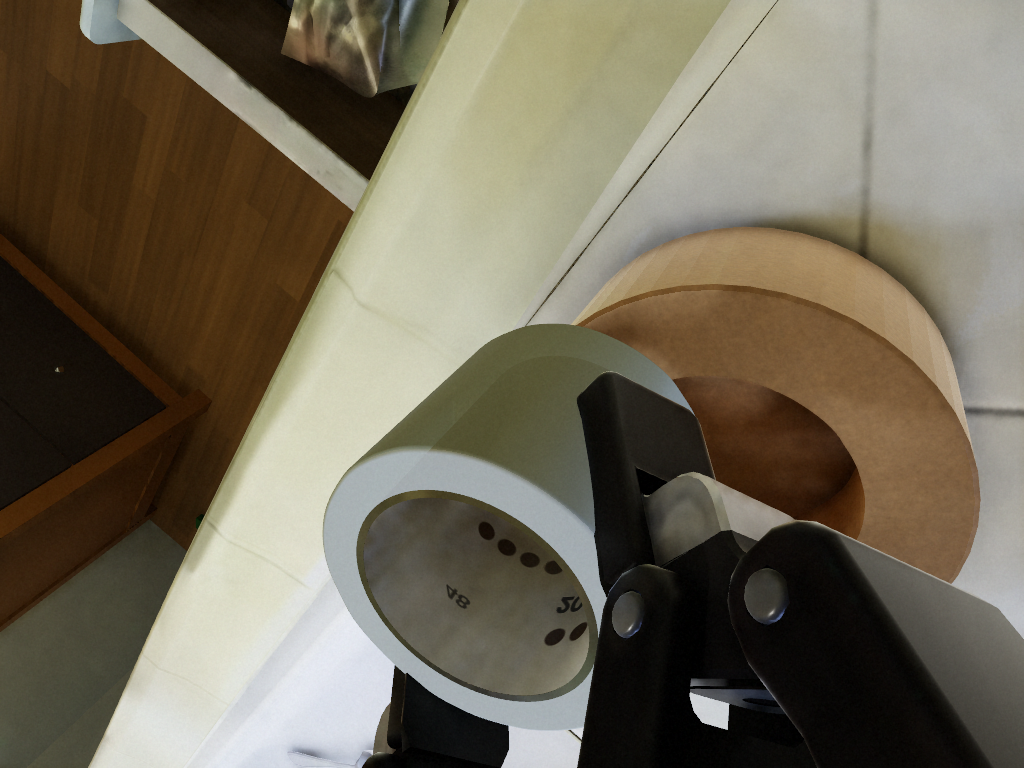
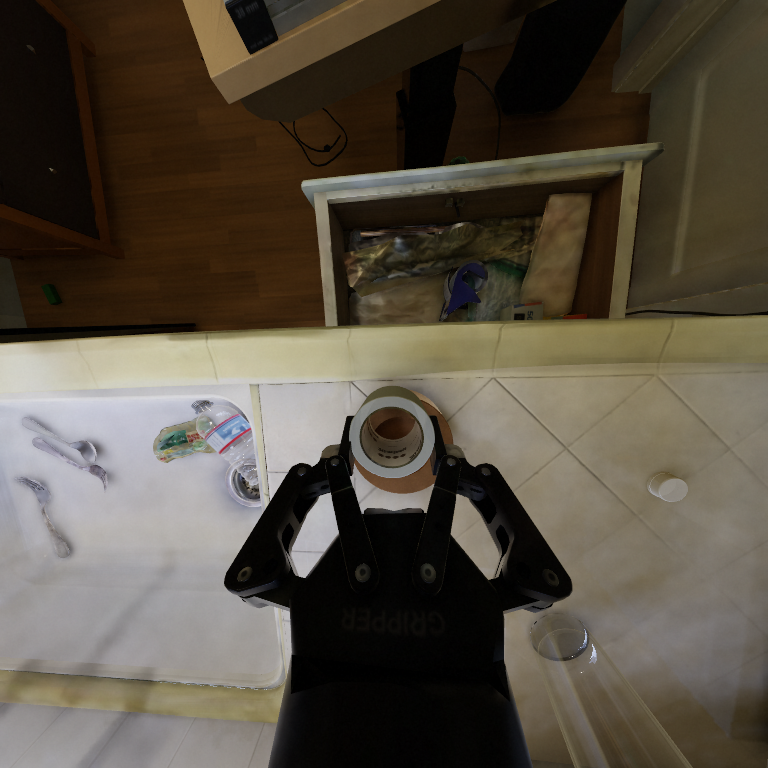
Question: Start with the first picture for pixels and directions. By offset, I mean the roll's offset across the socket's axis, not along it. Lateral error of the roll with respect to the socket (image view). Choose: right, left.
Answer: Left

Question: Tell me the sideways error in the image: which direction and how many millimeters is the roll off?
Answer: Left, 32.1 mm

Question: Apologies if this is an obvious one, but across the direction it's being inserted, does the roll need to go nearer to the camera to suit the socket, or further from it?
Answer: further
